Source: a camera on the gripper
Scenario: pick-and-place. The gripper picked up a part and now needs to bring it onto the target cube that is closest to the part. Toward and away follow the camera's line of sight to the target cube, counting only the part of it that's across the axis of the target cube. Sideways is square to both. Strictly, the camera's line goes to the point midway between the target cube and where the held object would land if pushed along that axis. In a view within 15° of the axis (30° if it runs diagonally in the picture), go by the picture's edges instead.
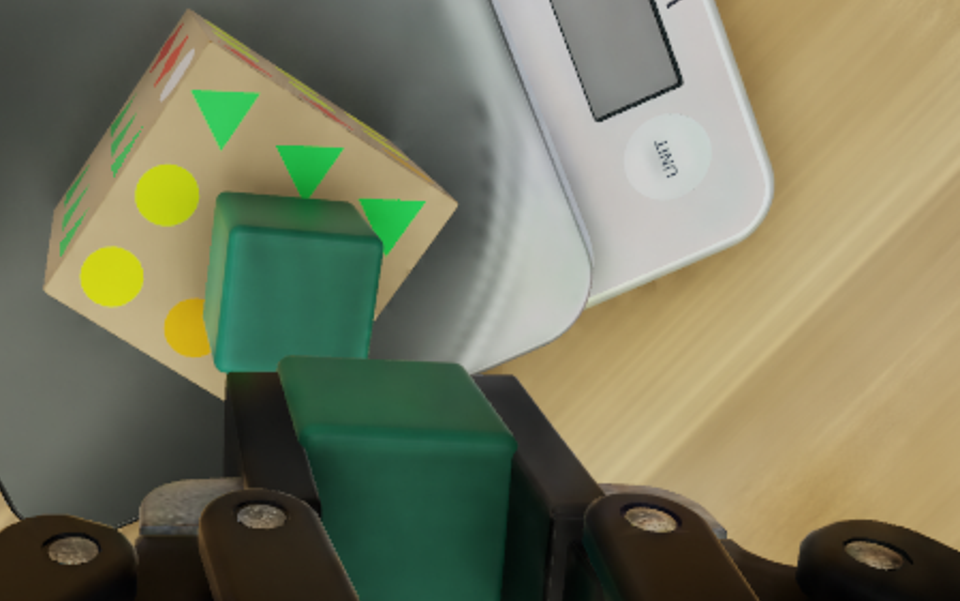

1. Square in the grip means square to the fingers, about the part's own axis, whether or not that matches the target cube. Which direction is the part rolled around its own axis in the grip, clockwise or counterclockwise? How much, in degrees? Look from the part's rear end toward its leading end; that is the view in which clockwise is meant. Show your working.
Across its leading end, its midline runs from (270, 439) to (455, 447)
Square in the fingers, that would run from (269, 442) to (456, 444)
So it's rolled about 2° clockwise
Answer: clockwise, 2°

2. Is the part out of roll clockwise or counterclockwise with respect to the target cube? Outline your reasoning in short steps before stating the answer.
Across its leading end, its midline runs from (270, 439) to (455, 447)
Matched to the target cube, that would run from (270, 434) to (455, 451)
So it's rolled about 3° counterclockwise
Answer: counterclockwise

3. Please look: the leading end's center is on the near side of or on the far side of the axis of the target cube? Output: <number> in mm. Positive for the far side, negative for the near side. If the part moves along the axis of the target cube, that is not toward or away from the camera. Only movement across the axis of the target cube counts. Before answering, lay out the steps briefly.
Leading end at (363, 443), target cube at (299, 309)
Gap along the axis ≈ 34.8 mm
Pushed straight on, it lands at (318, 347)
Its miss has a component of 43.2 px to the far side
Scale that way ≈ 5.71 px/mm
Offset = 43.2 / 5.71 = 7.6 mm
Answer: 7.6

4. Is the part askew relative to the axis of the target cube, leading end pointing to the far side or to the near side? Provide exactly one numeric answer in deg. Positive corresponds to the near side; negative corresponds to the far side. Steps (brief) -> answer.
Leading end at (363, 443)
20 mm back along its center line: (393, 514)
If it were straight, that would be at (397, 517)
The difference has a component of 4.8 px to the near side
At about 7.46 px/mm, that's 4.8 / 7.46 = 0.6 mm
Its rear end leans asin(0.6 / 20) = 2° that way, so its leading end points to the far side
Answer: -2

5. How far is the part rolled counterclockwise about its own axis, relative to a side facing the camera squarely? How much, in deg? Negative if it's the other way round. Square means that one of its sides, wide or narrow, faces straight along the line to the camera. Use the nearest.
-26
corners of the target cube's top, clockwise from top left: (231, 228), (386, 241), (365, 387), (214, 375)
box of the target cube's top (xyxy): [214, 228, 386, 387]
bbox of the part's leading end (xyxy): [263, 350, 465, 532]
